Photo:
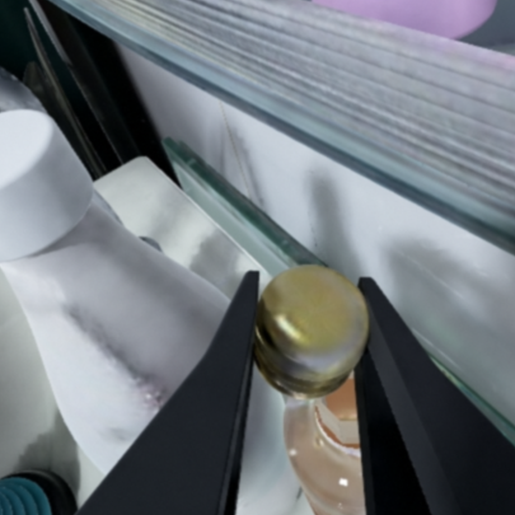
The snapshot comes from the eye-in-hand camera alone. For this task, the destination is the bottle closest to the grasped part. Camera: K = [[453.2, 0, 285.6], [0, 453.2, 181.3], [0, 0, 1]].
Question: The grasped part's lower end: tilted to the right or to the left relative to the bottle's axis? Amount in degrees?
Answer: left, 13.8°

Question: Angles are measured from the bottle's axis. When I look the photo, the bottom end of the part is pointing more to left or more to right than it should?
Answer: left

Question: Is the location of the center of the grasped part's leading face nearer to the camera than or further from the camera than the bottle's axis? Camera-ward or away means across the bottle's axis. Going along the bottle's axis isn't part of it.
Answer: further

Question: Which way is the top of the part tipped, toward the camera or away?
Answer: toward
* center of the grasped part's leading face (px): x=304, y=343
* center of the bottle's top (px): x=351, y=387
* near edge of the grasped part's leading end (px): x=313, y=399
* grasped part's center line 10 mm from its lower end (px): x=309, y=327
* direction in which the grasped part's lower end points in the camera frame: [-0.09, 0.66, 0.74]
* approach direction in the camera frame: [0.16, 0.71, 0.69]
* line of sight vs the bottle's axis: 21.4°
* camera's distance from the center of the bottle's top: 13.9 cm
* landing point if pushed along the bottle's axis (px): x=314, y=379
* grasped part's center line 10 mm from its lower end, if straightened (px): x=298, y=324
